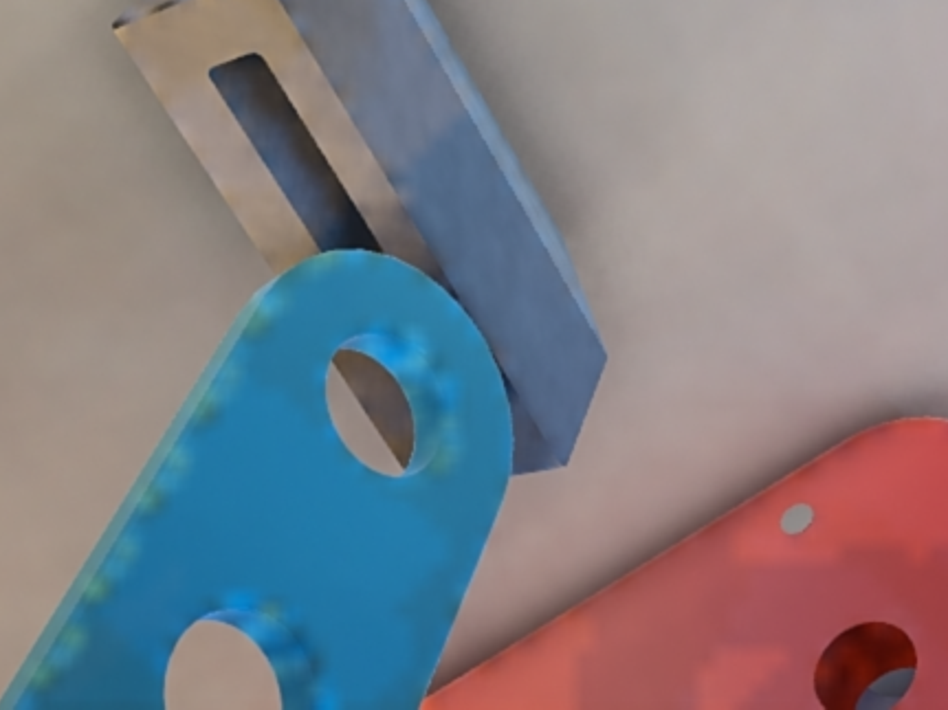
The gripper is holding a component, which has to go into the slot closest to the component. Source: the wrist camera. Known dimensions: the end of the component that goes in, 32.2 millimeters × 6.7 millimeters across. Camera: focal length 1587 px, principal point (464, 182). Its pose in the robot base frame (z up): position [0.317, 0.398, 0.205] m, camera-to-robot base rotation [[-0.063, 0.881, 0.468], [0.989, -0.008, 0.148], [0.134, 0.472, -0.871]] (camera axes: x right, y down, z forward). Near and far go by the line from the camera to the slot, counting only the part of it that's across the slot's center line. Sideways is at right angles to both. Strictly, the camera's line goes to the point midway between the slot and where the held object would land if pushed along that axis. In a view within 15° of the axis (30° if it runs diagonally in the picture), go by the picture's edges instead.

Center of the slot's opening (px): (306, 179)
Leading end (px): (429, 297)
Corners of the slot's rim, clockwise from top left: (204, 69), (258, 50), (404, 284), (350, 297)
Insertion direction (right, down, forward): [0.31, -0.55, 0.77]
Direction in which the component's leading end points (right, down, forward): [0.33, -0.64, 0.69]
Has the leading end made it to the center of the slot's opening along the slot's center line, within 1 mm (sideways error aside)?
No
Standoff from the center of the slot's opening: 7.4 mm
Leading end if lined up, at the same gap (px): (280, 216)
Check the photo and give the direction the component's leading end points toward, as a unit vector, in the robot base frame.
[-0.26, 0.44, -0.86]
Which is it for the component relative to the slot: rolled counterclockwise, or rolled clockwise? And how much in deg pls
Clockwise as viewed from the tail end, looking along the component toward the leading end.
16° counterclockwise
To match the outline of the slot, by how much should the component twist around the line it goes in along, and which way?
Clockwise, 16°.
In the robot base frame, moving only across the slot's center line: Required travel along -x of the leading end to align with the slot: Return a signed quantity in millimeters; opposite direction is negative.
6.8
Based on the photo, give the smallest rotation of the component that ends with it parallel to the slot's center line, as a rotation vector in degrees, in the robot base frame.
[-1, -6, -3]
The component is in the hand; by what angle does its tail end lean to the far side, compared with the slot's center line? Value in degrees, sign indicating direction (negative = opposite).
7
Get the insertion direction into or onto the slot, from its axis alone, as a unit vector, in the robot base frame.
[-0.15, 0.43, -0.89]
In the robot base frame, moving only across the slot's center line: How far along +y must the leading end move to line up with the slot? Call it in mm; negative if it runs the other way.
-16.4
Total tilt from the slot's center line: 7°
